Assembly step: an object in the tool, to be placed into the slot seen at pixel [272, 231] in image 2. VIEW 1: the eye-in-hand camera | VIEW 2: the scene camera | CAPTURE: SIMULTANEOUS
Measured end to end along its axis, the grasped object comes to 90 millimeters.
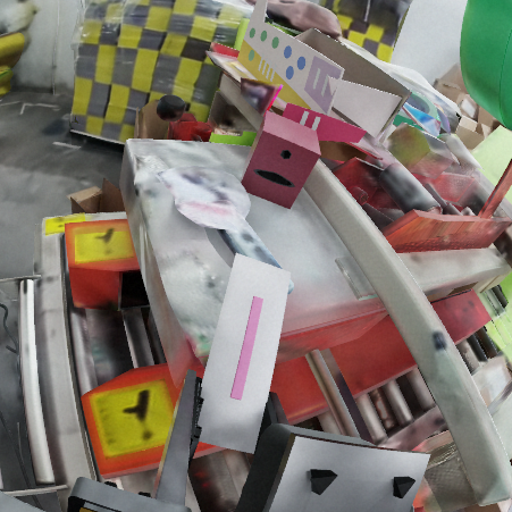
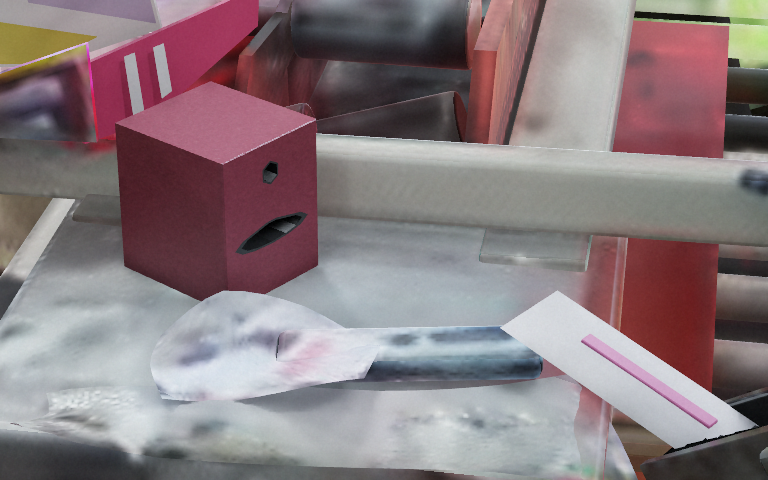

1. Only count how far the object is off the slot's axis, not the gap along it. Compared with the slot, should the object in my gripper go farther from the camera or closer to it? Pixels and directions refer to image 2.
It should go farther from the camera.
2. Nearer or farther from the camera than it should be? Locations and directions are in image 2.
nearer
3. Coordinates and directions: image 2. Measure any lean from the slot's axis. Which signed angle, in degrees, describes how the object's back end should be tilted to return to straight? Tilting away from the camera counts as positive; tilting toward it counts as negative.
-9°
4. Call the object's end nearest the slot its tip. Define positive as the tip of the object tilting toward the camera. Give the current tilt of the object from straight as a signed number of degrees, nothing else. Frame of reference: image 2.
9
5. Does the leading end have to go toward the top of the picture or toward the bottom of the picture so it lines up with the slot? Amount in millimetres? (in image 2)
8 mm down
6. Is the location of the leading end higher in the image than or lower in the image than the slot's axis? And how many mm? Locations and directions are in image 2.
8 mm higher
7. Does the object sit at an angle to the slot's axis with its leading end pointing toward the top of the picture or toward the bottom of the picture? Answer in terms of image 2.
Up
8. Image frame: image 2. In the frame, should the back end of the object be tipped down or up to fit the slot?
up
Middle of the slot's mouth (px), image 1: [274, 177]
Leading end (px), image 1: [264, 262]
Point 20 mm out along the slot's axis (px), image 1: [273, 190]
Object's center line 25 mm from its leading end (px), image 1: [254, 307]
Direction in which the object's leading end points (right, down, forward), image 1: [0.24, -0.87, 0.43]
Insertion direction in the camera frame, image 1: [0.18, -0.75, 0.64]
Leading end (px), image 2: [529, 308]
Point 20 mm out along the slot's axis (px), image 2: [315, 249]
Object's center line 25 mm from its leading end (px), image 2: [592, 352]
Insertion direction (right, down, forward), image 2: [-0.77, -0.30, 0.57]
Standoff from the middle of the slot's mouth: 113 mm
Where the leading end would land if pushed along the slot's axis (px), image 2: [259, 202]
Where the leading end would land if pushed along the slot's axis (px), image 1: [274, 161]
